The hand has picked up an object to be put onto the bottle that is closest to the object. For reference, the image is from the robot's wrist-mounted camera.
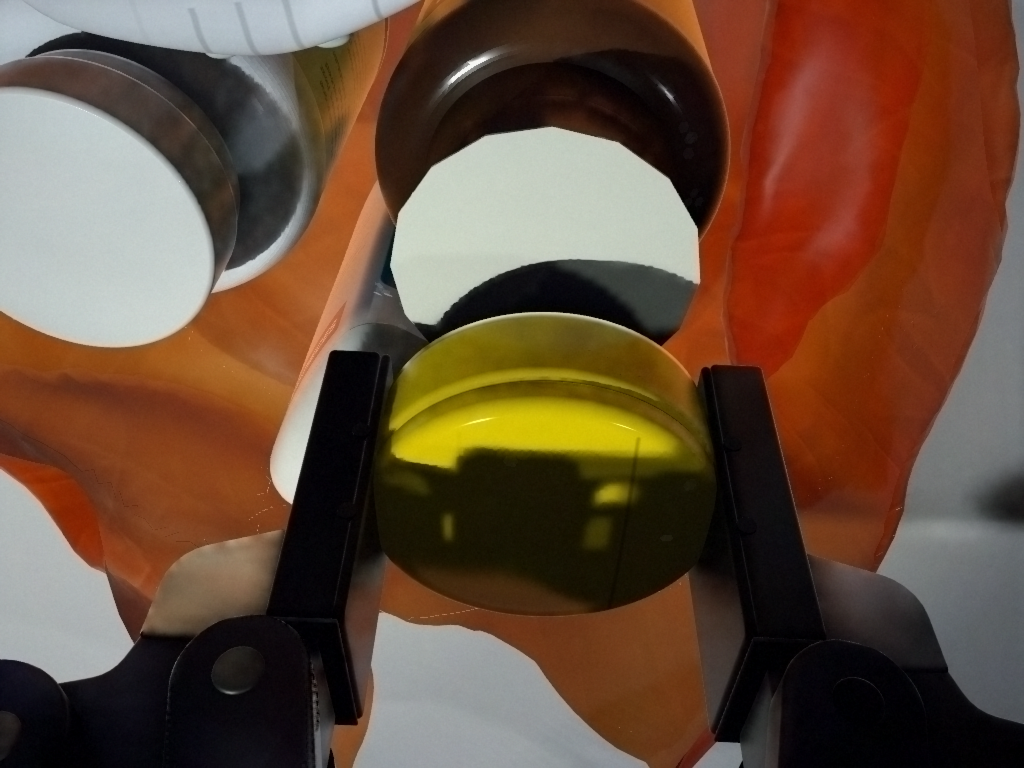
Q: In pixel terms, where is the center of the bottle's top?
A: [544, 274]

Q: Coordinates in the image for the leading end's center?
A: [542, 433]

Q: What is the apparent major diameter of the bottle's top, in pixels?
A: 309

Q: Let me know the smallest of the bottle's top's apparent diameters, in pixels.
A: 260

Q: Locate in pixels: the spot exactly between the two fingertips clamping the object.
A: [543, 409]

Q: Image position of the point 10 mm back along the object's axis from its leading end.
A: [542, 498]

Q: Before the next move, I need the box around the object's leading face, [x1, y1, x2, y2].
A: [382, 312, 705, 528]

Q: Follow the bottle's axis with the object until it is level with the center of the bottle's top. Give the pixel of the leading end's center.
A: [545, 387]

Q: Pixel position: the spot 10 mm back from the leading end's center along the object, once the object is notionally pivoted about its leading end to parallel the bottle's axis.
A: [540, 493]

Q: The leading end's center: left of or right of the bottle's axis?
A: Right

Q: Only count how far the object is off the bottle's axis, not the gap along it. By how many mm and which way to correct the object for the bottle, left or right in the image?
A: 0.9 mm left

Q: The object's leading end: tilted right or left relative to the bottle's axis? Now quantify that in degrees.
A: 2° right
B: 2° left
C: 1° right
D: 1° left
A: B

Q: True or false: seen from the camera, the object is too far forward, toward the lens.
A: False

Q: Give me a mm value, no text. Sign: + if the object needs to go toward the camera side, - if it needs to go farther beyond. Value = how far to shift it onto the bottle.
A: 17.7

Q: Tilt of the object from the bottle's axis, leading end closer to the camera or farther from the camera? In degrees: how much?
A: 5° closer

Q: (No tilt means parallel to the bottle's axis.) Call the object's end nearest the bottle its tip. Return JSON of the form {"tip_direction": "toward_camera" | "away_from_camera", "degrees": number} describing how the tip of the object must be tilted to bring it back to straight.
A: {"tip_direction": "away_from_camera", "degrees": 5}
